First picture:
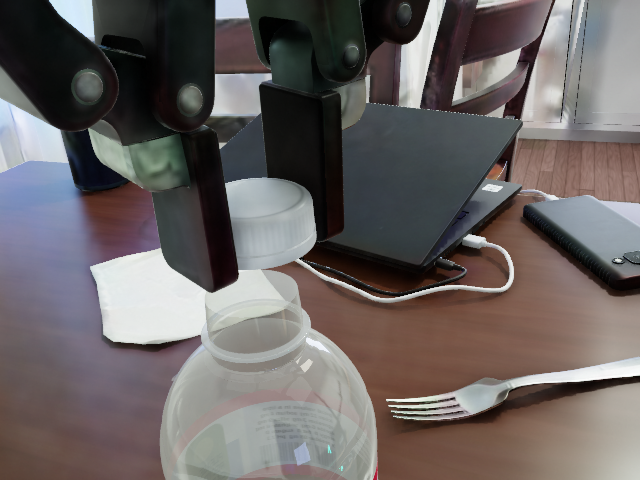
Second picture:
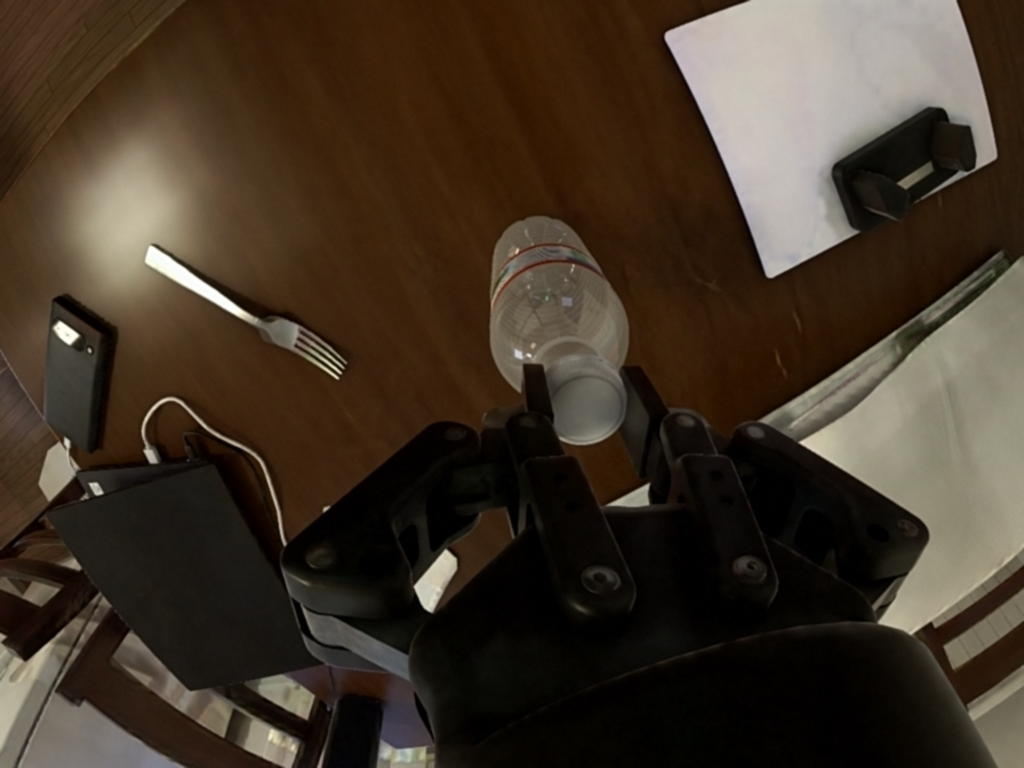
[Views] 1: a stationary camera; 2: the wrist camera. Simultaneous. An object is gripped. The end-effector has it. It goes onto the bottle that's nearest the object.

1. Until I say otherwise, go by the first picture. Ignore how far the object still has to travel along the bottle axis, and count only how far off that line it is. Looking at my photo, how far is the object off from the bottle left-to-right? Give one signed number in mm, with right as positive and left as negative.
+3 mm
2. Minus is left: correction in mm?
-3 mm
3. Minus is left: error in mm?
3 mm
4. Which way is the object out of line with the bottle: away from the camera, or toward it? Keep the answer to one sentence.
It is out of line toward the camera.
